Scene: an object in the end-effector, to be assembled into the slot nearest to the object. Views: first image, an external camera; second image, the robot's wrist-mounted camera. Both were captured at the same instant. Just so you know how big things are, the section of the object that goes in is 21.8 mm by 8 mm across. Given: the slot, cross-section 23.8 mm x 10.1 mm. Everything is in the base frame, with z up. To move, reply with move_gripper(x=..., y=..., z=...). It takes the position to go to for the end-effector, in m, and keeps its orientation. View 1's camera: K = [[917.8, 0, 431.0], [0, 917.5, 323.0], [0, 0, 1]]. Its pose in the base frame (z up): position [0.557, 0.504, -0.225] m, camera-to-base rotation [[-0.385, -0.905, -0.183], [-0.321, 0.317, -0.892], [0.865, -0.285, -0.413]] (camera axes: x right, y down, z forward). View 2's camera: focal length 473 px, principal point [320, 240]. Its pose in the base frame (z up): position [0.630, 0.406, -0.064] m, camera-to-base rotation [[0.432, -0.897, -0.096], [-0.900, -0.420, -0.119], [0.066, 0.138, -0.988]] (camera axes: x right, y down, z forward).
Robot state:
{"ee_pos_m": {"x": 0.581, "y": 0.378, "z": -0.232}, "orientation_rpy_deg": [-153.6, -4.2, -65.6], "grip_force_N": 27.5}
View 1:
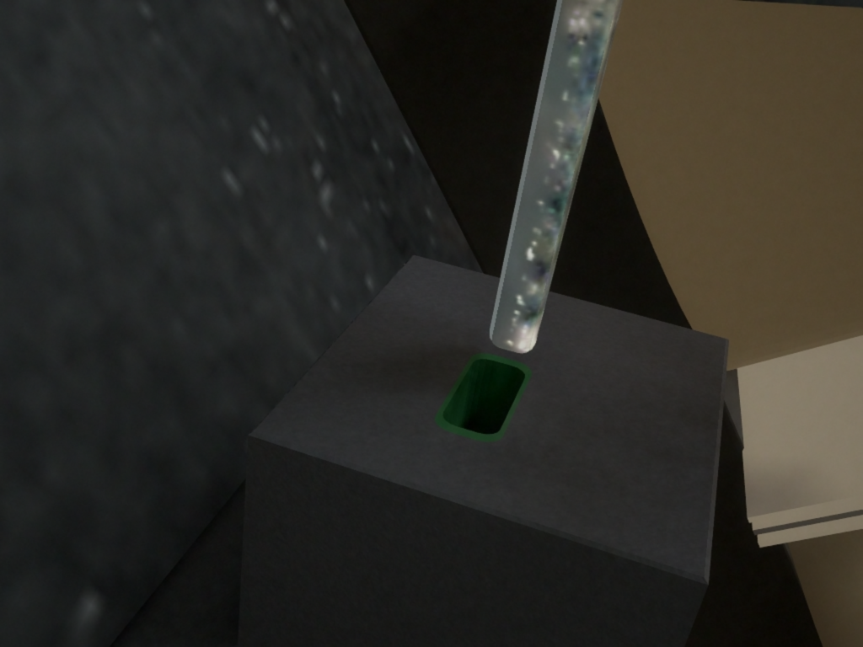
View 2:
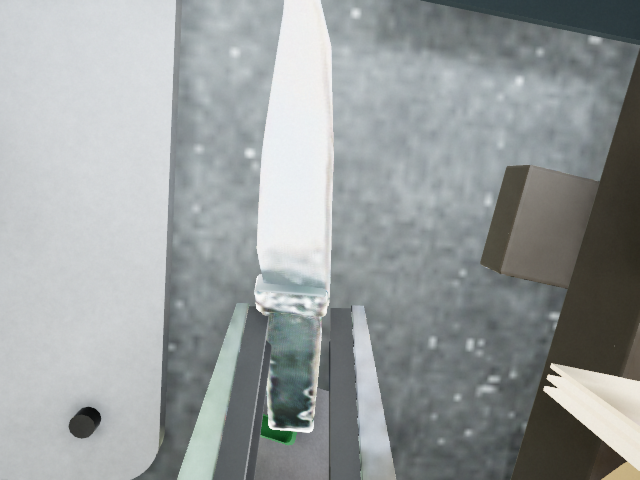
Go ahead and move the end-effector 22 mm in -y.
move_gripper(x=0.581, y=0.356, z=-0.232)
